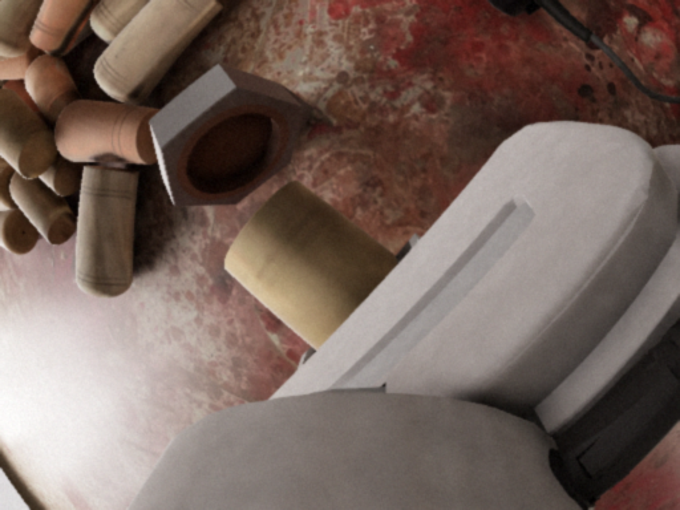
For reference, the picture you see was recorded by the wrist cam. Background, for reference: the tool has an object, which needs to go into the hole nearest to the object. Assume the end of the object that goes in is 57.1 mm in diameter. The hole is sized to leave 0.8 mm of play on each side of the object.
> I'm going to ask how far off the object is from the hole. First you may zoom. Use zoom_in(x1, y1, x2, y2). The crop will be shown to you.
zoom_in(60, 60, 370, 370)
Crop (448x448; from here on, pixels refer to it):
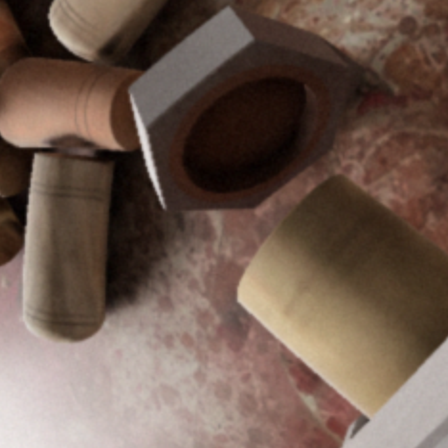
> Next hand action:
Swing the object's back end 17° left and 17° closer to the camera, pivoting on its leading end. Move the object 0.007 m right and 0.001 m closer to the camera. Then guide it straight in.
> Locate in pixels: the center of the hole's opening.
(253, 139)
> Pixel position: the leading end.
(290, 237)
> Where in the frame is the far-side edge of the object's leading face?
(294, 252)
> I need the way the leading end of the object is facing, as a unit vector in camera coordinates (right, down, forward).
[-0.77, -0.64, -0.05]
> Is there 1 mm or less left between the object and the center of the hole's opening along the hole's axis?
No
